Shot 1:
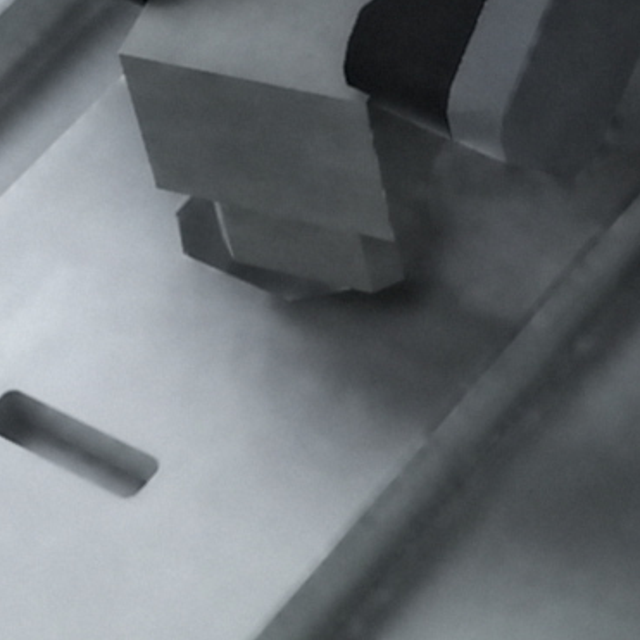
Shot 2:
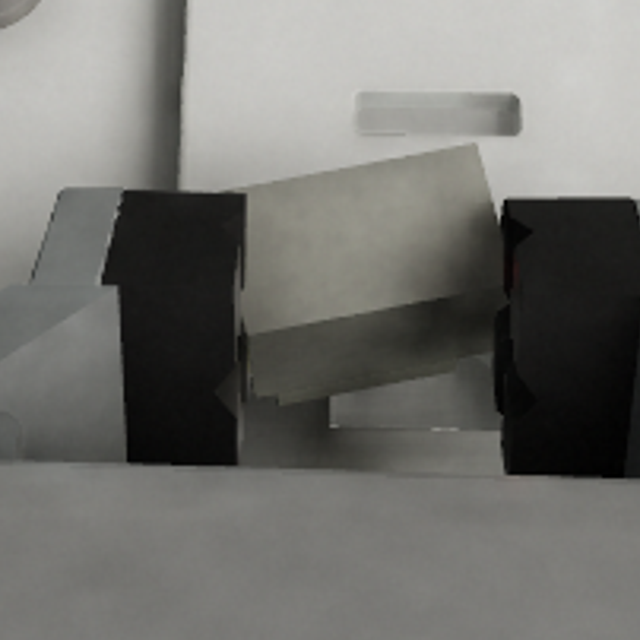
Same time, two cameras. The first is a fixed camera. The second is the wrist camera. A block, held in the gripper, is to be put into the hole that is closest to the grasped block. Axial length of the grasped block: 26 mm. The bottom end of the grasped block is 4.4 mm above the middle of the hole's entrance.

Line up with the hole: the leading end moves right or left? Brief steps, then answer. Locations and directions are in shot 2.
Leading end at (357, 347), hole at (431, 375)
Gap along the axis ≈ 4.4 mm
Pushed straight in, it lands at (355, 360)
Its miss has a component of 77.3 px left
Scale that way ≈ 10.75 px/mm
Offset = 77.3 / 10.75 = 7.2 mm
Answer: Right

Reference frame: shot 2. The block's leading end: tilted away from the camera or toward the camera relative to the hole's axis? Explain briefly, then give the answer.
If it were straight, the block would be seen about 16° from end-on
It's seen about 19° from end-on
Its upper end leans 19 - 16 = 3° away from the camera, so its leading end points toward the camera
Answer: Toward

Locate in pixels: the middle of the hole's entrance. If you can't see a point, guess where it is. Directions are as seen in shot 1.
(271, 238)

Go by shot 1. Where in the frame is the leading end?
(321, 241)

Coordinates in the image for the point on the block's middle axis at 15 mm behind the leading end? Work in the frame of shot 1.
(293, 119)

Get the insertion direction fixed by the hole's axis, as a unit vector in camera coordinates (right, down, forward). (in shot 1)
[0.21, 0.68, 0.70]

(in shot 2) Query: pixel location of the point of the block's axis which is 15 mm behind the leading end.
(361, 288)

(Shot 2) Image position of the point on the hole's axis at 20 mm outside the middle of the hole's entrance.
(451, 312)

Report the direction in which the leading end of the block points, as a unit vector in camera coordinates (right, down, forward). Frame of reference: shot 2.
[0.06, 0.42, 0.90]

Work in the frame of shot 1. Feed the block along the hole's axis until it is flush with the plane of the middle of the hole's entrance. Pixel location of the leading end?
(328, 277)
